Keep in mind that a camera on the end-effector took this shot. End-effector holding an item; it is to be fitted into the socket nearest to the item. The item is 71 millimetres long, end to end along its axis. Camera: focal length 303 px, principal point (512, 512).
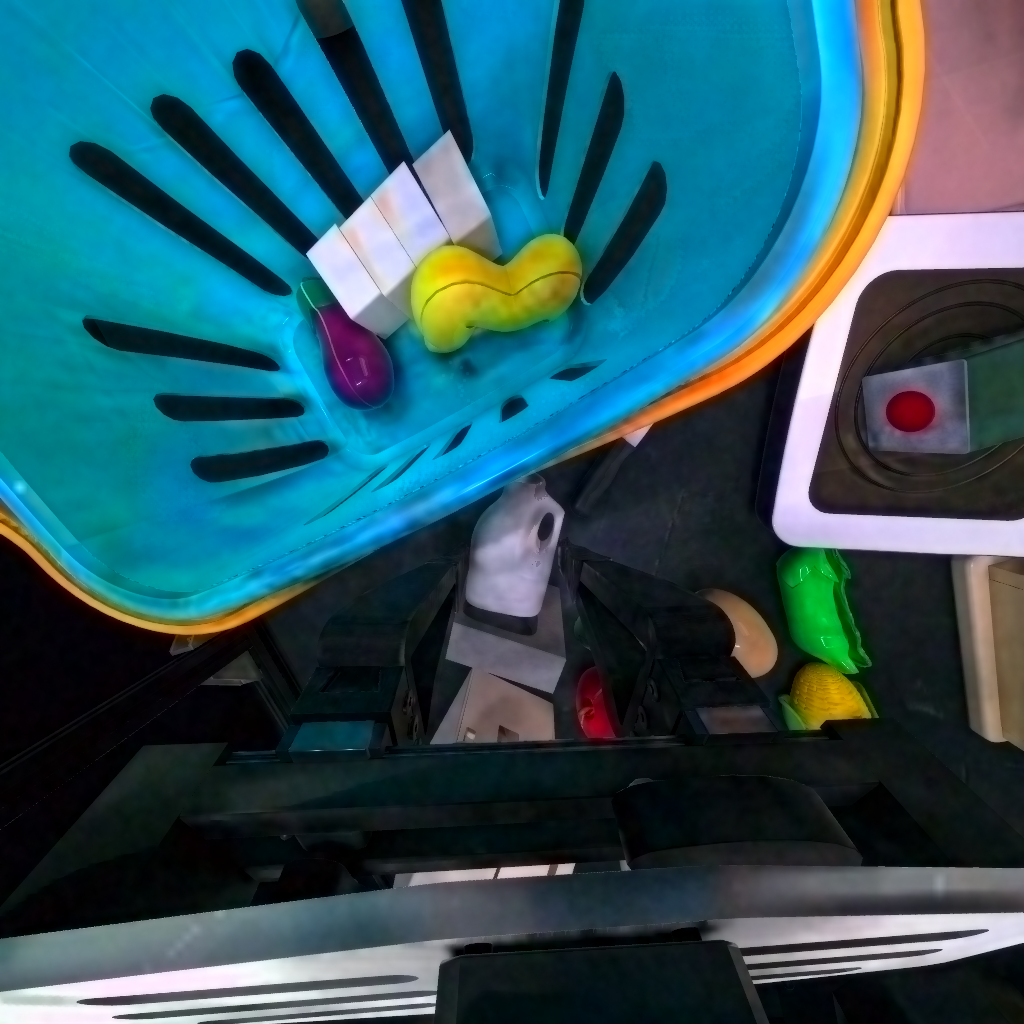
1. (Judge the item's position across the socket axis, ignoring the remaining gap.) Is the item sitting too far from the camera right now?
No

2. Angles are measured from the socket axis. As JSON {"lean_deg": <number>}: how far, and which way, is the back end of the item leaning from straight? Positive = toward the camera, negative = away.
{"lean_deg": 13}

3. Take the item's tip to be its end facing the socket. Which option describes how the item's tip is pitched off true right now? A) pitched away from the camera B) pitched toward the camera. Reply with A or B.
A

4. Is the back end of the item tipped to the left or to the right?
left

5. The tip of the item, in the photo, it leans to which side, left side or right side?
right

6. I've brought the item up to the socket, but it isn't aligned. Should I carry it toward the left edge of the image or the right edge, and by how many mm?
The right edge, 1.2 mm

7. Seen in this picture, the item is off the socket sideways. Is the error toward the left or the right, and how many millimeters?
Toward the left, 1.2 mm

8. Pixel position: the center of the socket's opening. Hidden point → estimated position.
(501, 611)

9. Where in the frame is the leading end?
(504, 595)

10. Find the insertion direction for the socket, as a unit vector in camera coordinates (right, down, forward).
[-0.28, 0.93, 0.25]

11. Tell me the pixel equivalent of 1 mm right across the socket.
1.7

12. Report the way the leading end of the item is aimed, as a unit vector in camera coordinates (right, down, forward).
[-0.15, 0.88, 0.46]

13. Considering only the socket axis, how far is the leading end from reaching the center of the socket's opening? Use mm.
12.6 mm

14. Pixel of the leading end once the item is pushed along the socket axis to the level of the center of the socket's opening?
(498, 614)

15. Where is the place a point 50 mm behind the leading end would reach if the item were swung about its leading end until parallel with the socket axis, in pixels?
(530, 511)
